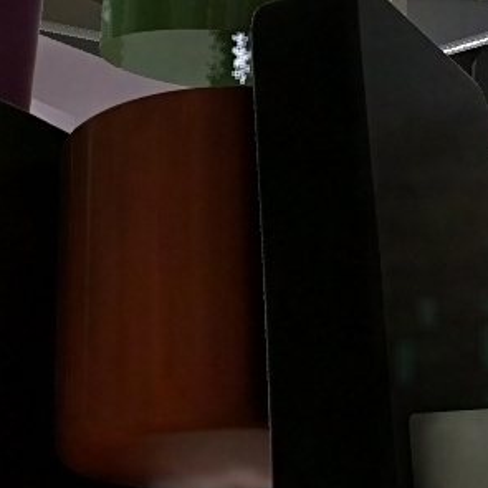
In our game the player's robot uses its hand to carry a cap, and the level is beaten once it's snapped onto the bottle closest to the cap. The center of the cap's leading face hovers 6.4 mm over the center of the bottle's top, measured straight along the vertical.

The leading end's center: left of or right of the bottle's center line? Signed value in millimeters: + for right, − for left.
-0.5

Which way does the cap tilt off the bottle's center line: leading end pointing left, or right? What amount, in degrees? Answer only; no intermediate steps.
left, 6°

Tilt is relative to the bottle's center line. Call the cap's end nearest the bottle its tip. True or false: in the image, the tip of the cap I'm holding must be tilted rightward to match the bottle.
True

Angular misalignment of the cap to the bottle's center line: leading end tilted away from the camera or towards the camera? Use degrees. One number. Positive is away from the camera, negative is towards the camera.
15

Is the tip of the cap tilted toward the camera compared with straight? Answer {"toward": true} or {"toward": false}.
{"toward": false}

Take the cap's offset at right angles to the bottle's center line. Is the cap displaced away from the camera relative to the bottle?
Yes

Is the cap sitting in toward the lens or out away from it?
out

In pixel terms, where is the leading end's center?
[227, 157]

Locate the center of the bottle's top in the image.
[241, 66]

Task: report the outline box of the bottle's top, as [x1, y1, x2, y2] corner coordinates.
[98, 29, 385, 96]

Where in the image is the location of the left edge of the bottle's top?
[97, 54]

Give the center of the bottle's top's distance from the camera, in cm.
9.8 cm

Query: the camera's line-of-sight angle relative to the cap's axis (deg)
66°

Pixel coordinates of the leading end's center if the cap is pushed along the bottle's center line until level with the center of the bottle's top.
[234, 70]
